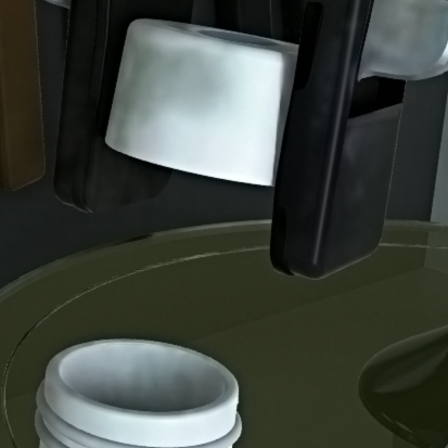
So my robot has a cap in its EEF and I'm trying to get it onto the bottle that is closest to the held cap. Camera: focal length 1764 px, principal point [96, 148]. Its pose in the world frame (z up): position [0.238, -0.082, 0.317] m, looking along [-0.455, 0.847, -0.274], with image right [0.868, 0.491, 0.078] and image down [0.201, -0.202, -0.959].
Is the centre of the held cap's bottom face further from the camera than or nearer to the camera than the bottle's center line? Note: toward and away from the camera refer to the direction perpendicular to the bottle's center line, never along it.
further
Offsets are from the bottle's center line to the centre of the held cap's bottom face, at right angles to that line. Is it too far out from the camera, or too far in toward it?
Too far out from the camera, 10.4 mm.
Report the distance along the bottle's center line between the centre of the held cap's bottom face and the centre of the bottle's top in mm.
27.2 mm
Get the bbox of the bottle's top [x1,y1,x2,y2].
[45, 337, 238, 415]
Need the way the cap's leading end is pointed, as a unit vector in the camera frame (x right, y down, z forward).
[-0.18, 0.97, 0.13]
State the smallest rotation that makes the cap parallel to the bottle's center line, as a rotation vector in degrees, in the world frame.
[10, -1, 0]
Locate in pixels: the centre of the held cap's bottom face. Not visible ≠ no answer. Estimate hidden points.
[214, 162]
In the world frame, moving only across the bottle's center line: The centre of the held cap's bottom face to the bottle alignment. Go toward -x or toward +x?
-x
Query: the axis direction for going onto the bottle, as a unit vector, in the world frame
[0.00, 0.00, -1.00]
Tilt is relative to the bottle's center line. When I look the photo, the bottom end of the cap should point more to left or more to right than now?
right
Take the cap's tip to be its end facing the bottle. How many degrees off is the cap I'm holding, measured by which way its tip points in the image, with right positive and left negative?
-5°
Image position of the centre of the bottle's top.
[142, 374]
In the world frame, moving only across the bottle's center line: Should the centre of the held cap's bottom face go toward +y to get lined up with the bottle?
no
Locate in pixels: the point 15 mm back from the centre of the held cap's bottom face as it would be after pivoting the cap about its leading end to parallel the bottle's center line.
[225, 53]
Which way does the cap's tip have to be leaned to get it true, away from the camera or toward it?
Away
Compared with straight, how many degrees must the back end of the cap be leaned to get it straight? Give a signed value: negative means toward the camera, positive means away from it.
-9°
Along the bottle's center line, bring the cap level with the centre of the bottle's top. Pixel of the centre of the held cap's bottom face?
[195, 350]
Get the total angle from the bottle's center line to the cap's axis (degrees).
10 degrees
